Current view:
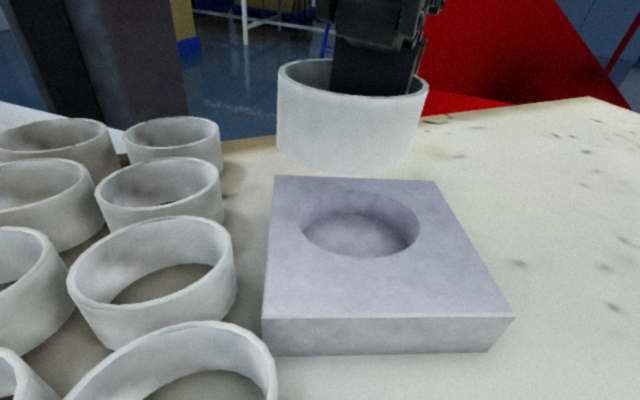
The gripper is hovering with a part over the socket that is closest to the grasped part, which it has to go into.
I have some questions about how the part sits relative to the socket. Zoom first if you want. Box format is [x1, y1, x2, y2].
[170, 30, 500, 360]
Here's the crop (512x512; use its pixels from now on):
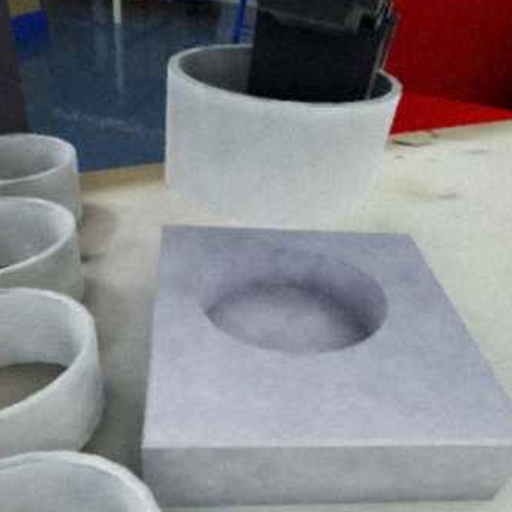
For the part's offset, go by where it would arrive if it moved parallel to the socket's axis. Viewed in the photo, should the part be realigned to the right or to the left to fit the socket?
Right
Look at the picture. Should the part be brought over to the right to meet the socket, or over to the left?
right
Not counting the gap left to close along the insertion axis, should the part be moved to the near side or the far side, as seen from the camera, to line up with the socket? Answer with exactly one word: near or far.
near
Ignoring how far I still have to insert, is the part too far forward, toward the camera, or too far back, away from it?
It's too far back.
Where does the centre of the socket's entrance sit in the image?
[293, 294]
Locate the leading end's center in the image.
[268, 180]
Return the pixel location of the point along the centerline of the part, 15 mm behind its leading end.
[283, 90]
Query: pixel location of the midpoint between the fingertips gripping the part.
[304, 146]
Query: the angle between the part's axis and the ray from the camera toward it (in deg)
62.5°
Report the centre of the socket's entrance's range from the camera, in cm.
9.2 cm
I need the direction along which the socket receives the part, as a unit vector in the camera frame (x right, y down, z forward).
[-0.09, 0.79, 0.61]
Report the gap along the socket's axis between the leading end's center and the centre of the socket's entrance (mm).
20.4 mm
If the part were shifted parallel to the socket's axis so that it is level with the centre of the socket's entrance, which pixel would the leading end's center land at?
[254, 274]
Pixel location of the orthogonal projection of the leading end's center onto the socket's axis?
[314, 198]
